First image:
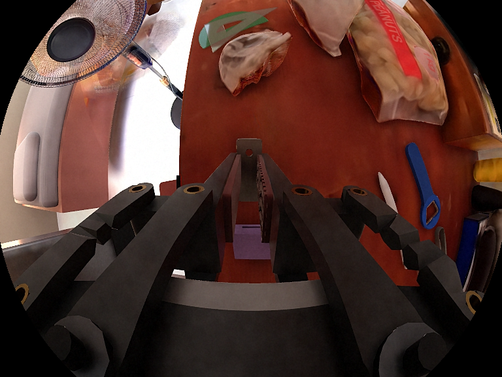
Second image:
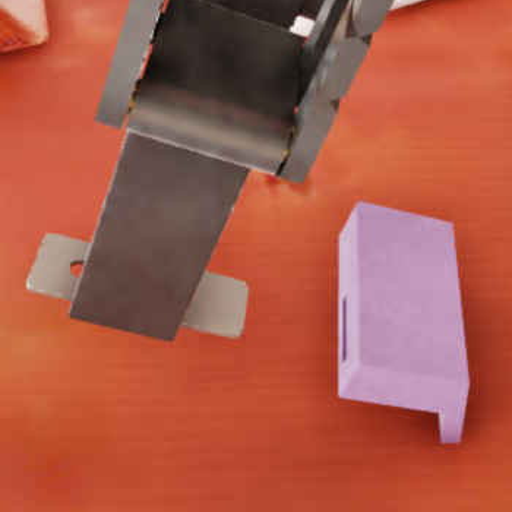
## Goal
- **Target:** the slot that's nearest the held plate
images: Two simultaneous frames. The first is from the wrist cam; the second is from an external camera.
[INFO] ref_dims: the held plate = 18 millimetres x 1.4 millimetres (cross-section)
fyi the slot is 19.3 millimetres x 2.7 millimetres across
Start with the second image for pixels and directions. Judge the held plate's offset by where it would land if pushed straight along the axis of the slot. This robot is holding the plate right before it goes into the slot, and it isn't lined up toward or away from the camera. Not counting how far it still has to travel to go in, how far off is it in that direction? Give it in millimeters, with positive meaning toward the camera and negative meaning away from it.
+3 mm
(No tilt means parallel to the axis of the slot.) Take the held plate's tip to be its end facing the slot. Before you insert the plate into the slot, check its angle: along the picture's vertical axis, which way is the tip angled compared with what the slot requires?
Down
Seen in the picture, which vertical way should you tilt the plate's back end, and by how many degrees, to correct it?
Down, 3°
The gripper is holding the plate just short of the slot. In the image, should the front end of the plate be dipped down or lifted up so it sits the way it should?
up
